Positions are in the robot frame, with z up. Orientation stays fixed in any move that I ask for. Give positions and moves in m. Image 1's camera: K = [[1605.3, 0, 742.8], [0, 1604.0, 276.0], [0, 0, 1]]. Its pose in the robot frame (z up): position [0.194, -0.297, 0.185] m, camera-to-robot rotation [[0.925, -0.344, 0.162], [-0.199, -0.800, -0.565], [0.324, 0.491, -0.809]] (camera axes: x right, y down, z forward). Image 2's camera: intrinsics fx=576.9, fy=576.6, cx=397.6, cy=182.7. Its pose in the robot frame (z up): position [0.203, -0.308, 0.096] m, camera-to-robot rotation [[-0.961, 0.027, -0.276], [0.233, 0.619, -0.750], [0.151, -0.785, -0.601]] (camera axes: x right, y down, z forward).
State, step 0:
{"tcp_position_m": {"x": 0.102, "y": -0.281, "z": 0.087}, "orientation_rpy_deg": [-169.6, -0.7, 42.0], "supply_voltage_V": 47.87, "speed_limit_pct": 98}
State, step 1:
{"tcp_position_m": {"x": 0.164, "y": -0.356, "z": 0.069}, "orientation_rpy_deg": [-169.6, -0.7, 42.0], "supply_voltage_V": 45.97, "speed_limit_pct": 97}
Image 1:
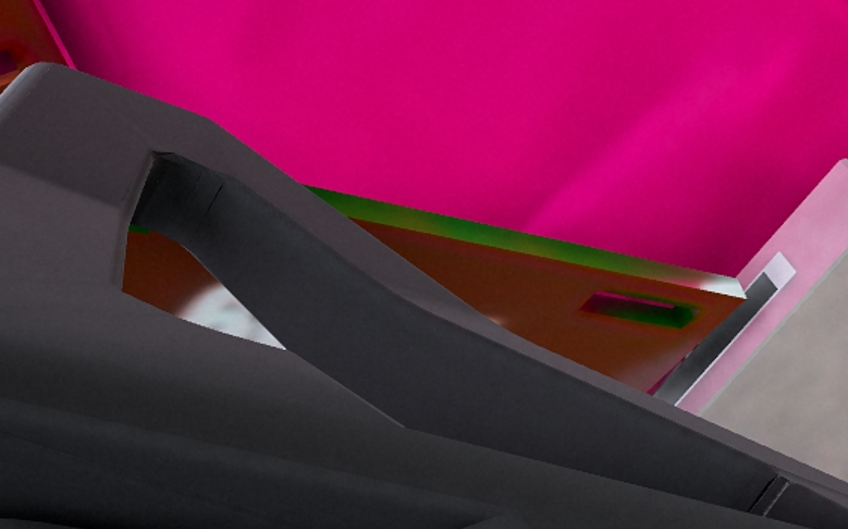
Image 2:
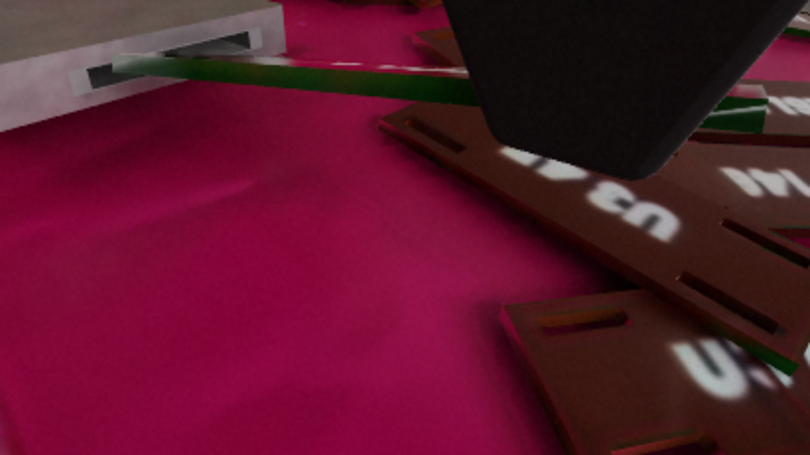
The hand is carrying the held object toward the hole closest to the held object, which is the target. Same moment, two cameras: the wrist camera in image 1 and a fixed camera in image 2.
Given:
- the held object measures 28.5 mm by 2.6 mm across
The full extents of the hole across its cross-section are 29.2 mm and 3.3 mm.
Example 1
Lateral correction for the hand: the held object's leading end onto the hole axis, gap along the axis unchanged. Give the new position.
{"x": 0.164, "y": -0.356, "z": 0.069}
